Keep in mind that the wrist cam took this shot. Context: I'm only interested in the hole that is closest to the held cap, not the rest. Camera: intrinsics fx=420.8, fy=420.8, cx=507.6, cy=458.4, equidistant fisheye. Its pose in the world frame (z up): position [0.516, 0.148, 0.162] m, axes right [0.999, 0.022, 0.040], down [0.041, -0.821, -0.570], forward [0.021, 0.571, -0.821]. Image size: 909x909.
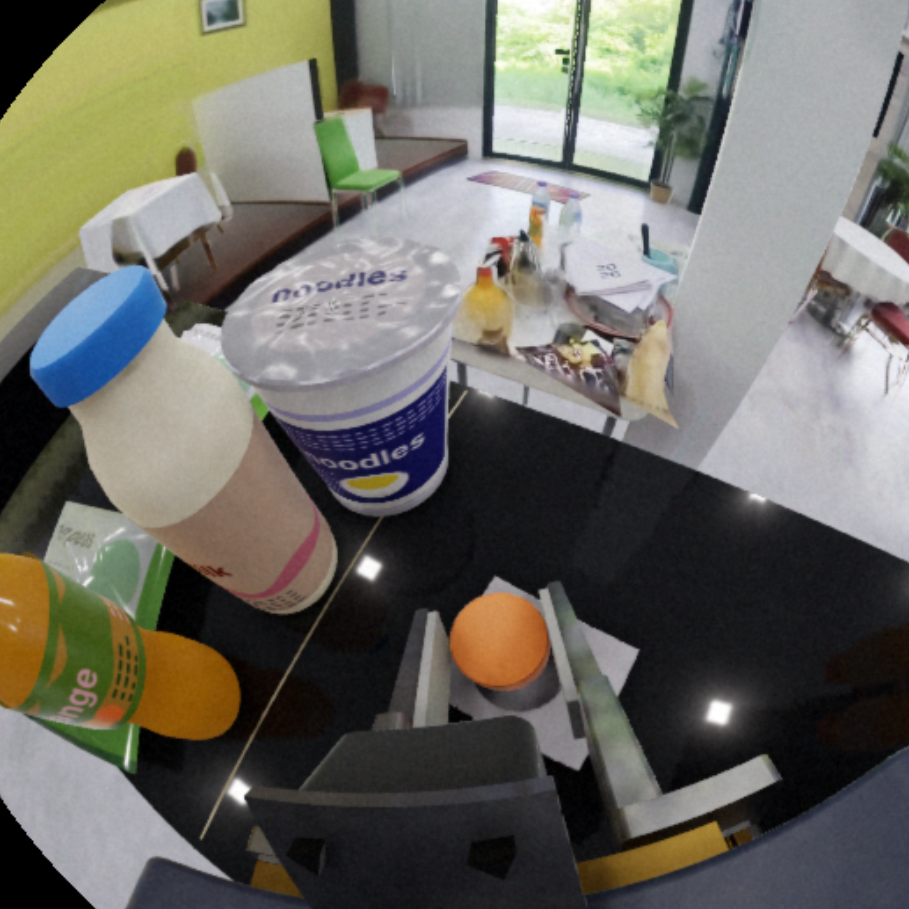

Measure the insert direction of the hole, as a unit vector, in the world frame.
[0.00, 0.00, -1.00]
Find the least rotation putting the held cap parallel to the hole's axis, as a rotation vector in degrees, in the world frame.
[0, 9, 0]
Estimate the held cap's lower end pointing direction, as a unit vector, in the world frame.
[0.15, 0.00, -0.99]
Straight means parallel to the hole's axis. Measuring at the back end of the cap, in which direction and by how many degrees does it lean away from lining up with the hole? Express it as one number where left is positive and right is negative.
+9°
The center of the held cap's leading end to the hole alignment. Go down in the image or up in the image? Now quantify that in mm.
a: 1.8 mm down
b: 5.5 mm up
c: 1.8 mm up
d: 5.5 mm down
d
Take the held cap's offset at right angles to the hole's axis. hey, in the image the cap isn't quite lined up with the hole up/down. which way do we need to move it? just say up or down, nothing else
down
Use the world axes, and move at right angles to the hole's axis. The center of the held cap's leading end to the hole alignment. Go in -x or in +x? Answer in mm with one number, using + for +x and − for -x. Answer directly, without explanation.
5.9
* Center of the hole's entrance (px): (519,664)
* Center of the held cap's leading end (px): (504,647)
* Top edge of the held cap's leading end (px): (504,604)
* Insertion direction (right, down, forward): [-0.04, 0.57, 0.82]
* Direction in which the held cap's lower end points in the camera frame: [0.11, 0.57, 0.82]
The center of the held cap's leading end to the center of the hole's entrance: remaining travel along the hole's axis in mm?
Unclear from nearly end-on: roughly 0 to 17 mm. A side view would help.
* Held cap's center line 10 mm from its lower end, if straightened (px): (505,642)
